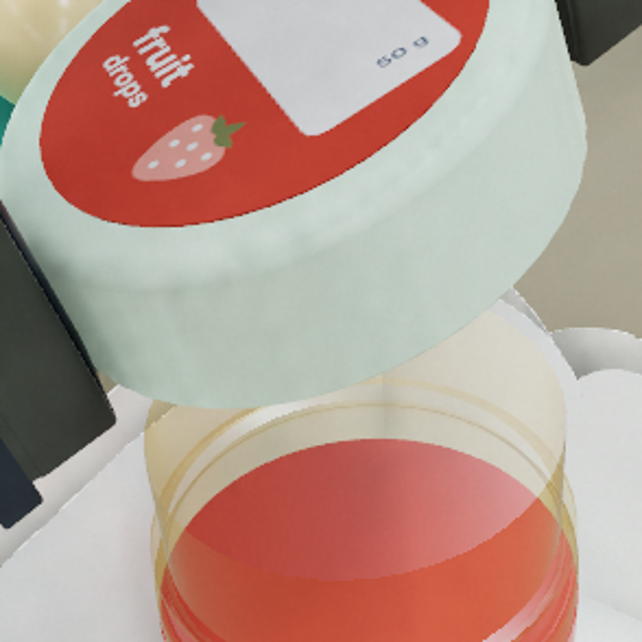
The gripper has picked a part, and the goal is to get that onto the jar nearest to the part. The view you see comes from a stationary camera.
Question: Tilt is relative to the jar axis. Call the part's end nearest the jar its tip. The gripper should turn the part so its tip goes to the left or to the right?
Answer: So the tip goes to the left.
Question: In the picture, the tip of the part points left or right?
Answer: right
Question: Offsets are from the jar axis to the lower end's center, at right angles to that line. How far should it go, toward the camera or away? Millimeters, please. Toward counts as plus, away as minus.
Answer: +4.1 mm
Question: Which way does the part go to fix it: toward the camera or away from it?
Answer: Toward the camera, 4.1 mm.
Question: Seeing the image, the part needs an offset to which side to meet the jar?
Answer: The right
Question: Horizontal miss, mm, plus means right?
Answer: -1.9 mm
